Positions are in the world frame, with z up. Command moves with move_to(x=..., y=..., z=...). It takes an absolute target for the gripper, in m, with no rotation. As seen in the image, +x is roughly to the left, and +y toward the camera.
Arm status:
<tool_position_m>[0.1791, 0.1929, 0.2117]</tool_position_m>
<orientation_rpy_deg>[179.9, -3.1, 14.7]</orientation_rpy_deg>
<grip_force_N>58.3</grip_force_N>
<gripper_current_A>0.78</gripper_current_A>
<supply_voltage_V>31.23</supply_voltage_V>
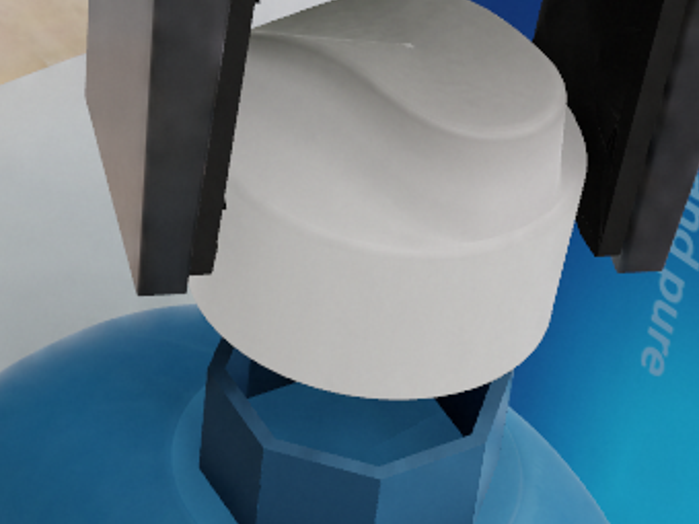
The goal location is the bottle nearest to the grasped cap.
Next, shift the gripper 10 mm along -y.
move_to(x=0.1791, y=0.1829, z=0.2117)

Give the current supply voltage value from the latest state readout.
31.23 V
